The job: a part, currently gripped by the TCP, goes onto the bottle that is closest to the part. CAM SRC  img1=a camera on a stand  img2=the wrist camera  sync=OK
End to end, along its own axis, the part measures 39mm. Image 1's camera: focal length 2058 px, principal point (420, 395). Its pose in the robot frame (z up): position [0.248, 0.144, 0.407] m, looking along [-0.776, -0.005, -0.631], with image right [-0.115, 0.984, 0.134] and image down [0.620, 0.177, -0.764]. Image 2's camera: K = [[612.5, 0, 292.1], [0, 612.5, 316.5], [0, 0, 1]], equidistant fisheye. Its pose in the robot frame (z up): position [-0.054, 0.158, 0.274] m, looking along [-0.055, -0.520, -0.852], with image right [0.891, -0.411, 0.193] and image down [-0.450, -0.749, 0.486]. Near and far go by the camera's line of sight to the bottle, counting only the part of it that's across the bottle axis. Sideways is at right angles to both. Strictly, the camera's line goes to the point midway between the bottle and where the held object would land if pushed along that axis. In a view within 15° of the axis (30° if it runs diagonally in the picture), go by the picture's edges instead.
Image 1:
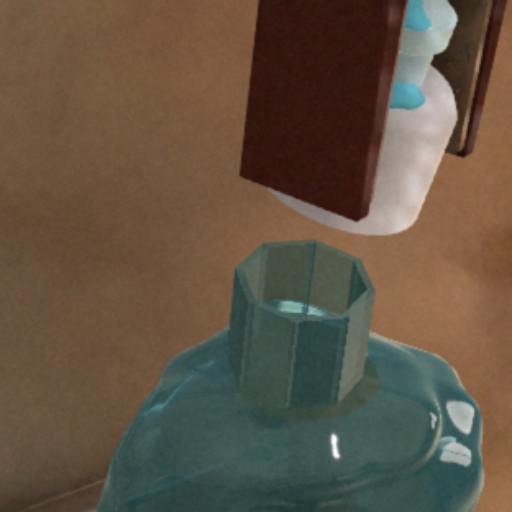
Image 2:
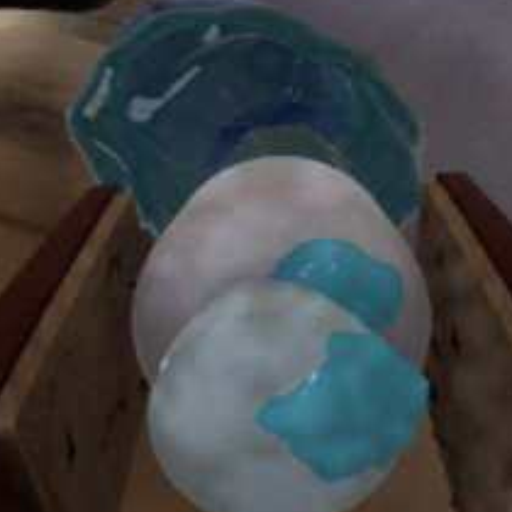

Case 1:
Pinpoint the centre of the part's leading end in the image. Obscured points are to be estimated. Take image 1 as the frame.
(337, 183)
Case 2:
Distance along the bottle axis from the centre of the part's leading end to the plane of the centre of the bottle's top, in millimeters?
18 mm
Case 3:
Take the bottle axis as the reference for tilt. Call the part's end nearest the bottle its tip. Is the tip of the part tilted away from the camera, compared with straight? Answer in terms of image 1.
No
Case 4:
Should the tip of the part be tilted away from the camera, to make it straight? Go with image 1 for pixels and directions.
Yes
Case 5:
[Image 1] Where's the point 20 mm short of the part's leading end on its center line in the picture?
(374, 88)
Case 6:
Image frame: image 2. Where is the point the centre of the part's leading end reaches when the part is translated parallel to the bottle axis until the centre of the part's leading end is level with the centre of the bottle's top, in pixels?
(261, 226)
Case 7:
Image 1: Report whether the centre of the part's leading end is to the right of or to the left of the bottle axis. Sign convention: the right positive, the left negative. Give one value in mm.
3
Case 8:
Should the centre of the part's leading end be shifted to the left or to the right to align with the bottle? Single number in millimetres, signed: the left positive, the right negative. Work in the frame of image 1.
3
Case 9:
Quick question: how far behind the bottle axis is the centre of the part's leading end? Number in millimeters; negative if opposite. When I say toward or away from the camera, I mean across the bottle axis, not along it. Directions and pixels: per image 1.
6
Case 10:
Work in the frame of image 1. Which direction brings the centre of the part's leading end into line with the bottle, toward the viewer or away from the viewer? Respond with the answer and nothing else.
toward
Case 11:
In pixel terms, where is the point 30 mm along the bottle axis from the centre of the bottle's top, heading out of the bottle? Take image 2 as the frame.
(357, 316)
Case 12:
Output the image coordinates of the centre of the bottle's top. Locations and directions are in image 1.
(305, 279)
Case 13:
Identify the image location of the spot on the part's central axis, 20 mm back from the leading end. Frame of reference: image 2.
(281, 332)
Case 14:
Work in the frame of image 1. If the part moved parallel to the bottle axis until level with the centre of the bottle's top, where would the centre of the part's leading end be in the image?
(326, 263)
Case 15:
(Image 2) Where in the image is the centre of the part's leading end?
(281, 274)
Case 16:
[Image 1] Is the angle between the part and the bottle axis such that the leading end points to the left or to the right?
left
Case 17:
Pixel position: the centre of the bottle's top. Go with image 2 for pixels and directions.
(303, 224)
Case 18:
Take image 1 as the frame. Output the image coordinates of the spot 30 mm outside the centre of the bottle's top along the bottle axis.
(322, 139)
